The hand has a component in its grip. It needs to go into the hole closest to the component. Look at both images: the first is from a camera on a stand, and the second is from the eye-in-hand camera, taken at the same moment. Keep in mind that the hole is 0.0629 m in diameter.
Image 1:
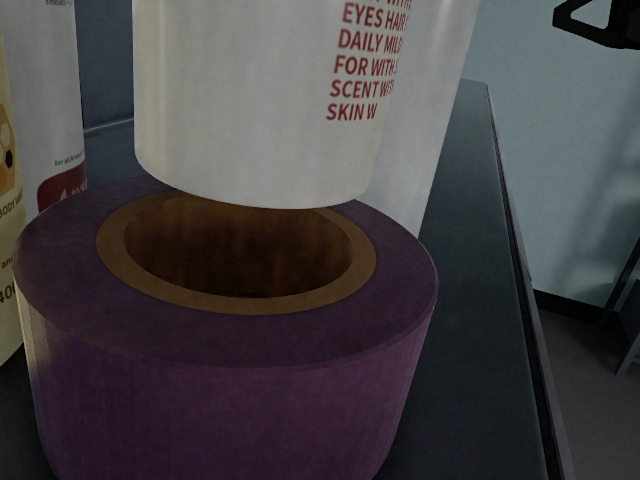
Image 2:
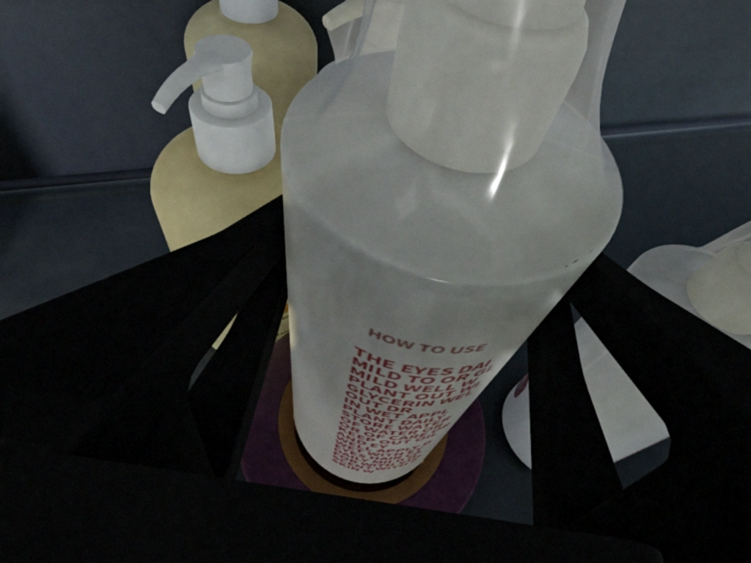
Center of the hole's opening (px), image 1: [244, 235]
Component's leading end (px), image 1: [258, 165]
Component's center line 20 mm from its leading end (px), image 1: [266, 85]
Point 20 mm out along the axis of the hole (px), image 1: [249, 167]
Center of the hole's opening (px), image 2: [364, 415]
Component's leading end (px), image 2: [367, 406]
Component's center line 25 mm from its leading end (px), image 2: [375, 382]
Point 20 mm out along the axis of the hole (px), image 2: [369, 399]
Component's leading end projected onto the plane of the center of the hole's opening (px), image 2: [362, 423]
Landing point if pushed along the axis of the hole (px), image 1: [251, 240]

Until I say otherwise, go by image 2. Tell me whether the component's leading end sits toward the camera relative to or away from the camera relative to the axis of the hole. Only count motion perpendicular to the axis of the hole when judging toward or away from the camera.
Toward

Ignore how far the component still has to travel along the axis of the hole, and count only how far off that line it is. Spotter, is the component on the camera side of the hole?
Yes

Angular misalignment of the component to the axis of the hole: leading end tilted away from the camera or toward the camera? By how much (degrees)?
0 degrees

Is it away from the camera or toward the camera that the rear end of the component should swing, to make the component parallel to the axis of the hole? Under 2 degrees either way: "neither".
neither
